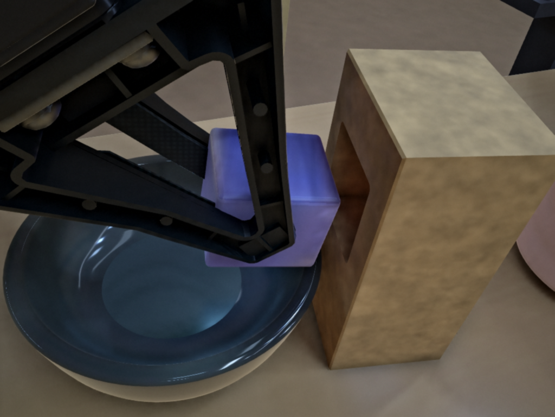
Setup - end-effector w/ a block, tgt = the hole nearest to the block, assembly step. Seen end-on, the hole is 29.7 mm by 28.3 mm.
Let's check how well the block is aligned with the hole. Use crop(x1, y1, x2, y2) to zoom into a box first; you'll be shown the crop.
crop(190, 50, 440, 300)
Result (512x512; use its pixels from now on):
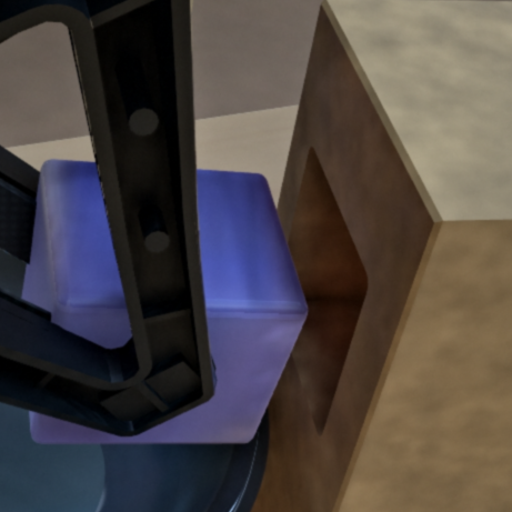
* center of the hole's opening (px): (315, 292)
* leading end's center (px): (260, 309)
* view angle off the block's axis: 70.6°
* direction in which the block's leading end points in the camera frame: [0.97, 0.03, 0.26]
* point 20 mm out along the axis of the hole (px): (171, 296)
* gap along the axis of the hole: 6.4 mm
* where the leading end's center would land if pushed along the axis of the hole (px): (304, 308)

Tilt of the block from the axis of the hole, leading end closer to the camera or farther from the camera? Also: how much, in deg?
farther, 4.3°

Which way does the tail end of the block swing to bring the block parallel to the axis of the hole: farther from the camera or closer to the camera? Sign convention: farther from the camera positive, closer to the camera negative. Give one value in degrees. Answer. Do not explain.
+4.3

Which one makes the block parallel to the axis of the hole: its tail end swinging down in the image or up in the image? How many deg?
down, 3.8°

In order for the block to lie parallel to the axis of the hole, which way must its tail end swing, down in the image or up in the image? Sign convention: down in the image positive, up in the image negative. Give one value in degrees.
+3.8

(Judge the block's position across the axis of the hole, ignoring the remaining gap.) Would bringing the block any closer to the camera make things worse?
No

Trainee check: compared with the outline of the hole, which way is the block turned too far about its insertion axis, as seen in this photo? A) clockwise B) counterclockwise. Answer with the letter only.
A
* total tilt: 5.7°
